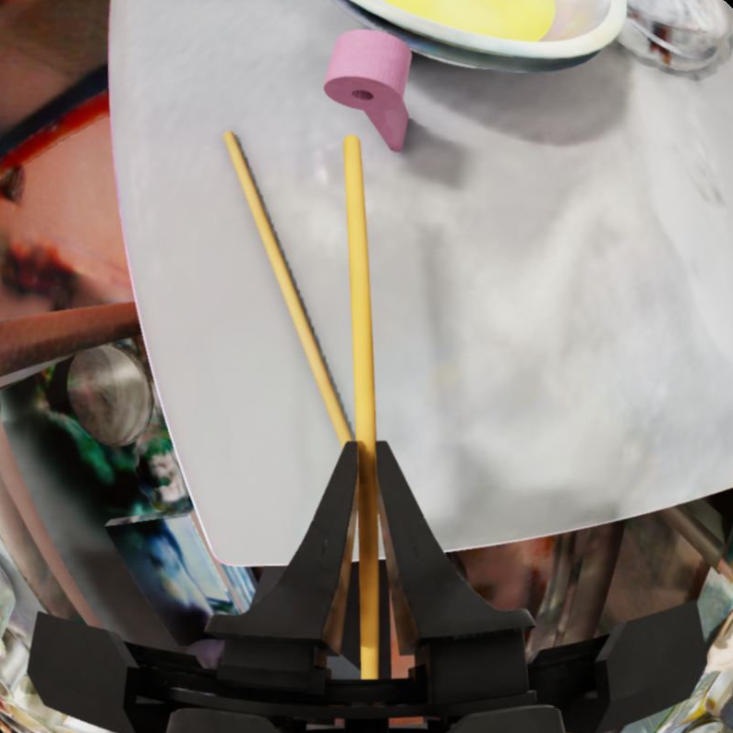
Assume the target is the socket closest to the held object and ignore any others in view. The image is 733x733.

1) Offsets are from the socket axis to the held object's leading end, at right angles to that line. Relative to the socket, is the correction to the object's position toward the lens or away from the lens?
Away from the lens
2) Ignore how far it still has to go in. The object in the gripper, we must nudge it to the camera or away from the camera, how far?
Away from the camera, 6 mm.
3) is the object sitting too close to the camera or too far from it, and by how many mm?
too close to the camera, 6 mm
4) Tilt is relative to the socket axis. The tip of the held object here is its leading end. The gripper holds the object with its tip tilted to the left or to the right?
The tip is tilted to the left.
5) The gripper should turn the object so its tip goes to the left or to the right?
So the tip goes to the right.
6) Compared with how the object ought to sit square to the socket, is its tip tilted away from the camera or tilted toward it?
Away from the camera
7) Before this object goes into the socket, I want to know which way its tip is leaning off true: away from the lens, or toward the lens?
Away from the lens
